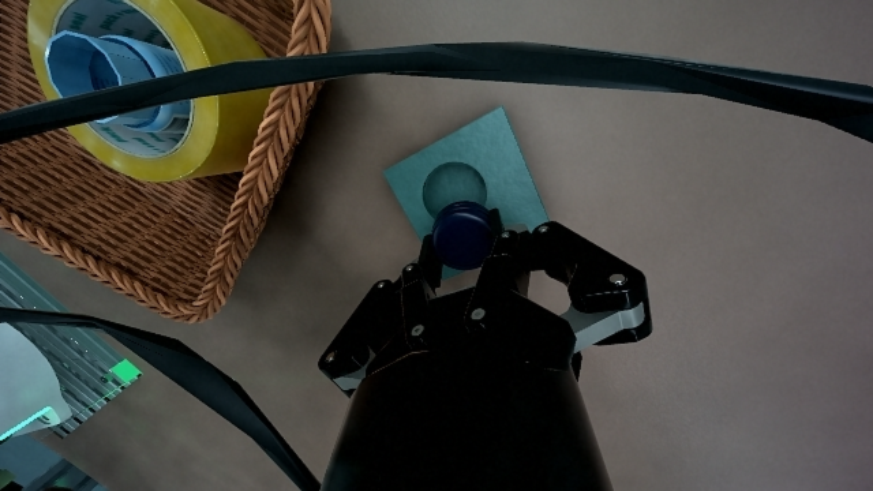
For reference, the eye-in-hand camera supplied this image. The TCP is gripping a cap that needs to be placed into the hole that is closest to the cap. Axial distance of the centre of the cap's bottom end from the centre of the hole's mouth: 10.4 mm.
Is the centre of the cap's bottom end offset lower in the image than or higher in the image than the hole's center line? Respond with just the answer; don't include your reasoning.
Lower
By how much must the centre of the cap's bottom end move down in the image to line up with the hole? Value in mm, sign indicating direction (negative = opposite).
-22.8
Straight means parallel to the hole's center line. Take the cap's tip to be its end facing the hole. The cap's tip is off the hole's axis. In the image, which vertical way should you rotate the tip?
Down
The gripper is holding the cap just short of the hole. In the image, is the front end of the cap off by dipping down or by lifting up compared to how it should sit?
up
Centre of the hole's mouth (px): [454, 195]
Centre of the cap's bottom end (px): [464, 229]
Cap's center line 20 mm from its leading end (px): [464, 244]
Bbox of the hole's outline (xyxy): [422, 161, 486, 226]
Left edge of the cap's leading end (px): [432, 229]
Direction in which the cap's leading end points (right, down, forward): [0.08, -0.53, 0.85]
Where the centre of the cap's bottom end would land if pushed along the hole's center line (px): [464, 225]
